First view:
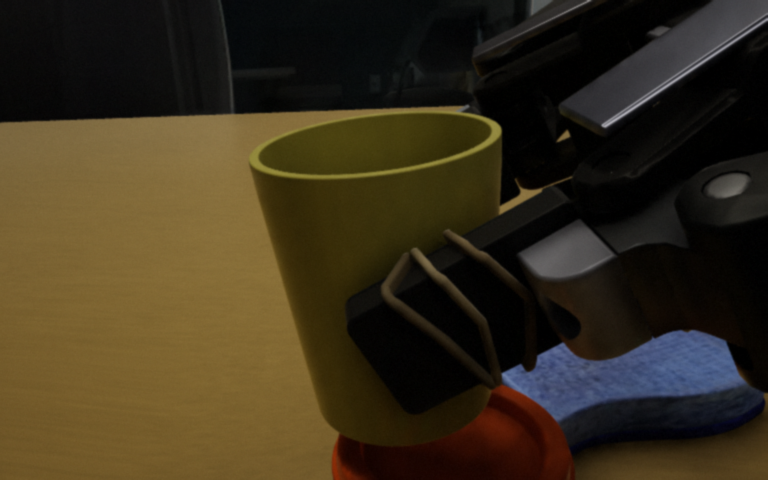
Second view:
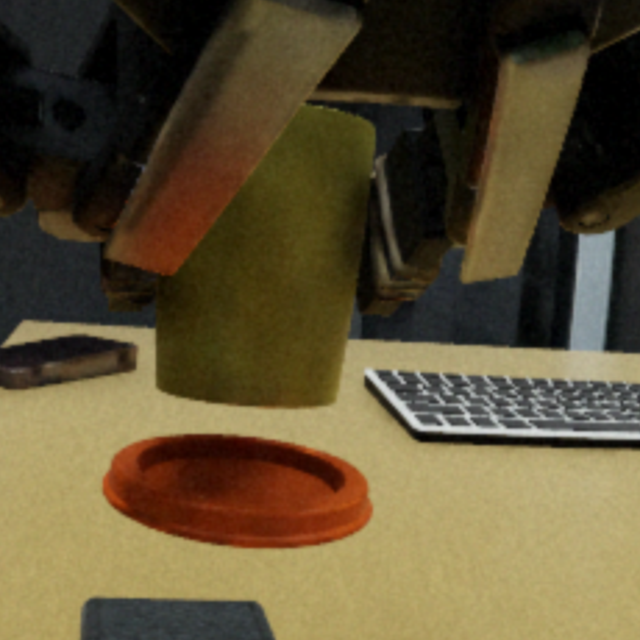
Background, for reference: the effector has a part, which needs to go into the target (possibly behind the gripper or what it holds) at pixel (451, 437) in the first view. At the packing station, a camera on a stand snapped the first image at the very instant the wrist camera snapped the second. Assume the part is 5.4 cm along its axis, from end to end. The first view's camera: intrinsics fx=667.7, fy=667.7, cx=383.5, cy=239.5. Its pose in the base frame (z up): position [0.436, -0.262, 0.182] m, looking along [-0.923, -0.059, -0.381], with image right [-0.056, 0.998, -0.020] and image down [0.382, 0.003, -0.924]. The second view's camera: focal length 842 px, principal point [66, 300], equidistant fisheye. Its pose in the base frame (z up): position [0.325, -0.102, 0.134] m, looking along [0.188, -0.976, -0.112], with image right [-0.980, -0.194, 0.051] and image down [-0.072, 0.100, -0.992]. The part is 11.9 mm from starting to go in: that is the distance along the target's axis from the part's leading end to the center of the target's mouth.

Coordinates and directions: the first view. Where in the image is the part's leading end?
[404, 390]
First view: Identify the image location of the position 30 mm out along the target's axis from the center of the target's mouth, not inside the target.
[454, 314]
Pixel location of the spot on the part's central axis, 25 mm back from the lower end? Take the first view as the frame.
[391, 283]
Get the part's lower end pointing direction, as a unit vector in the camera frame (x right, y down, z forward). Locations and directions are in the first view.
[0.11, 0.92, 0.37]
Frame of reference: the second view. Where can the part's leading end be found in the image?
[246, 395]
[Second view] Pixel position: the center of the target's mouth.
[241, 468]
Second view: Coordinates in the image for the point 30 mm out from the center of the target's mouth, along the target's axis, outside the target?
[255, 310]
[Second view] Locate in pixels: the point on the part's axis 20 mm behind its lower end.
[254, 294]
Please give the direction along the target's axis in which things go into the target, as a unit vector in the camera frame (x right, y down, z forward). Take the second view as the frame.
[-0.05, 0.99, 0.11]
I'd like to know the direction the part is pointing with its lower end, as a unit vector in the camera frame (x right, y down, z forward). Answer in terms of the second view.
[-0.07, 1.00, 0.02]
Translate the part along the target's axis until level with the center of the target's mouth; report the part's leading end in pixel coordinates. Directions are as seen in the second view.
[240, 453]
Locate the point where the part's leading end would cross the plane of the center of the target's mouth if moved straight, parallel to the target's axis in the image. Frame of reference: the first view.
[405, 437]
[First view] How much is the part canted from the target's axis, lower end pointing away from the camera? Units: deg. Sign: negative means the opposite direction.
0
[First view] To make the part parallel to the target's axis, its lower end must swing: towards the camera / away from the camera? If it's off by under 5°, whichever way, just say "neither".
neither
